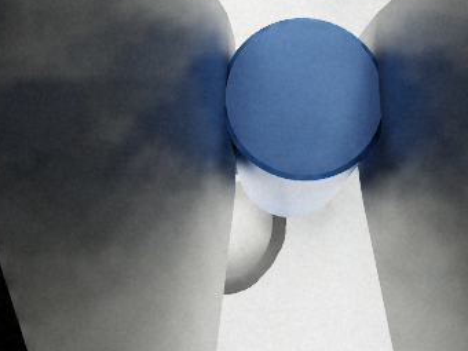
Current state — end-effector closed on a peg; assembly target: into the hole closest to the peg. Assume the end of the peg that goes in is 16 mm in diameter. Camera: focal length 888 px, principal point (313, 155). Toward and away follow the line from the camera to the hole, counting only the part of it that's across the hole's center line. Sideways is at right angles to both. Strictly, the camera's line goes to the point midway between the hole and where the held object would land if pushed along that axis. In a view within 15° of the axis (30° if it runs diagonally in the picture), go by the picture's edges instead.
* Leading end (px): (290, 165)
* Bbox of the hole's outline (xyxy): [173, 172, 272, 279]
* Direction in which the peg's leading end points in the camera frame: [-0.05, 0.14, 0.99]
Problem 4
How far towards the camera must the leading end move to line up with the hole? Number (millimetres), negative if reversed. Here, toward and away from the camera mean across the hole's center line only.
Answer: -9.0
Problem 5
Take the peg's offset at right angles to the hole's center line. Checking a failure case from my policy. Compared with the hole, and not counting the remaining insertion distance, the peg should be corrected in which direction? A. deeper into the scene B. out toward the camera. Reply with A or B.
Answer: A
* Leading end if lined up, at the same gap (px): (207, 220)
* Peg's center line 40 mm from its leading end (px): (301, 117)
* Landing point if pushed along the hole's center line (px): (302, 171)
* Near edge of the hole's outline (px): (268, 246)
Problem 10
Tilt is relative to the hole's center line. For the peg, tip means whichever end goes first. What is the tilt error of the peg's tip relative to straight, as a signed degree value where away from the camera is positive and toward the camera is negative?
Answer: +20°
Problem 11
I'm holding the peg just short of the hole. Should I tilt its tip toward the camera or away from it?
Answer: Toward the camera.
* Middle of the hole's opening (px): (222, 225)
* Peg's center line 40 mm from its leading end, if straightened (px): (172, 96)
